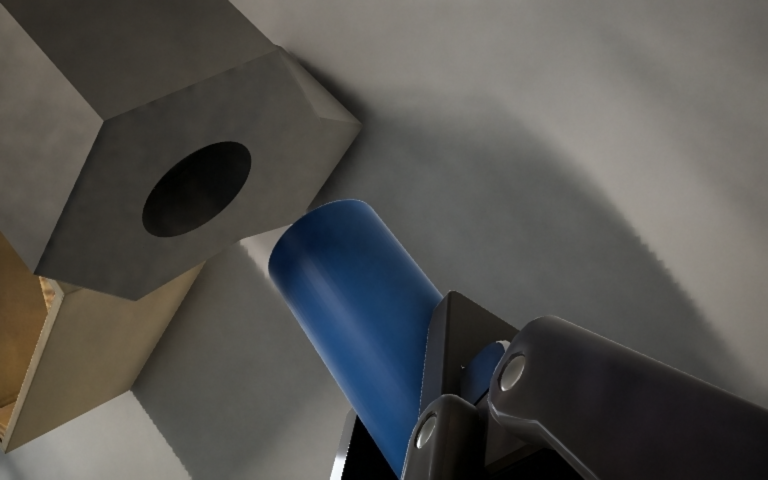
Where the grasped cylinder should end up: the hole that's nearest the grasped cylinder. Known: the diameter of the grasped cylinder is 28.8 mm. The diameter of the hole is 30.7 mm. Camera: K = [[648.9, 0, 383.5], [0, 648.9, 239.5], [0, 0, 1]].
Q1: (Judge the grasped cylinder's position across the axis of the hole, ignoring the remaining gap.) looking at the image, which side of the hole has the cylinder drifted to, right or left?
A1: right

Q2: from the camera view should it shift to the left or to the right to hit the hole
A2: to the left

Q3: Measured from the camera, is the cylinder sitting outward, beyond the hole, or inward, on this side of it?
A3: Outward

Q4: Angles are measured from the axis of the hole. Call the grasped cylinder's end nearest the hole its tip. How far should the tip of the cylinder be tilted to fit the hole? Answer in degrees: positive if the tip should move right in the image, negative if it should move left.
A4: -7°

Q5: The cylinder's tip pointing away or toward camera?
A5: away
